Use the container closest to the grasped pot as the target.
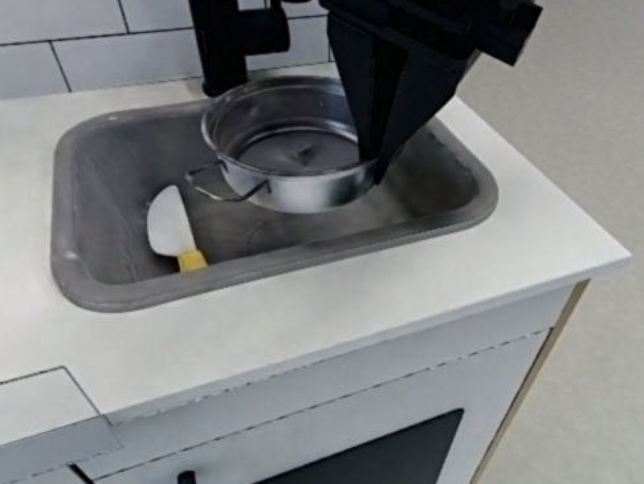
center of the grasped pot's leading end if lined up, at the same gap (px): [272, 141]
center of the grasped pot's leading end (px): [304, 168]
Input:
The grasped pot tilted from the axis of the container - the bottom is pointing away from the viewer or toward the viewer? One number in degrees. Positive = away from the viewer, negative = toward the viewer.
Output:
1
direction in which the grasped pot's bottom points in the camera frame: [-0.05, 0.67, 0.74]
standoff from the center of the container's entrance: 10.5 mm
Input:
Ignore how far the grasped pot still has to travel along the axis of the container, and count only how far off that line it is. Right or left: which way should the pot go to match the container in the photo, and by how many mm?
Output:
Left, 16.7 mm
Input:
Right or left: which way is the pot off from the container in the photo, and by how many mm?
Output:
Right, 16.7 mm
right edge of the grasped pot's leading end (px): [377, 165]
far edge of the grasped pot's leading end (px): [299, 130]
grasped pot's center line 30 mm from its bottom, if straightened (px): [301, 117]
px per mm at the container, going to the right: 1.7
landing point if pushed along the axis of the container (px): [305, 184]
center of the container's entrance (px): [274, 157]
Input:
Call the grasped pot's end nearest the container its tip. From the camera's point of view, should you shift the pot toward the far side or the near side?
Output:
The far side
